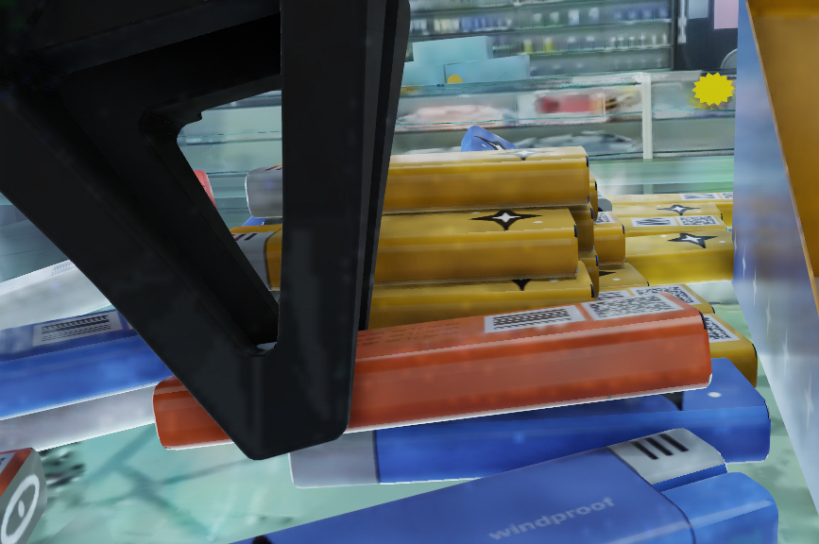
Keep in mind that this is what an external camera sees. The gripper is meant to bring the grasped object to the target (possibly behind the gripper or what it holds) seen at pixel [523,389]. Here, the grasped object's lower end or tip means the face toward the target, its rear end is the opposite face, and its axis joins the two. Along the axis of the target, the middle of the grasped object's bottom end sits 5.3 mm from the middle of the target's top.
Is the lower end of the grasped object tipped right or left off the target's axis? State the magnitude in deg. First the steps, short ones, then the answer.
Lower end at [438, 404]
10 mm back along its center line: [430, 343]
If it were straight, that would be at [434, 345]
The difference has a component of 4.4 px left
At about 6.29 px/mm, that's 4.4 / 6.29 = 0.7 mm
Its rear end leans asin(0.7 / 10) = 4° that way, so its lower end points right
Answer: right, 4 degrees
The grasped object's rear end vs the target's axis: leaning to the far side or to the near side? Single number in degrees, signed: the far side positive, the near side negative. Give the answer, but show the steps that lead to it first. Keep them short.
If it were straight, the grasped object would be seen about 65° from end-on
It's seen about 74° from end-on
Its rear end leans 74 - 65 = 9° to the far side, so its lower end points to the near side
Answer: 9
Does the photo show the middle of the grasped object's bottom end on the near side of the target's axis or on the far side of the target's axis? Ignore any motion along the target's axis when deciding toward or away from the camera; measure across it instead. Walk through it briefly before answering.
Lower end at [438, 404], target at [523, 389]
Gap along the axis ≈ 5.3 mm
Pushed straight on, it lands at [441, 434]
Its miss has a component of 39.4 px to the near side
Scale that way ≈ 2.5 px/mm
Offset = 39.4 / 2.5 = 15.8 mm
Answer: near side
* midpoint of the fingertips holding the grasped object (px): [312, 424]
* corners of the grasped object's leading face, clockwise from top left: [157, 462], [213, 414], [673, 355], [713, 392]
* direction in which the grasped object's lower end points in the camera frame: [0.13, 0.99, 0.11]
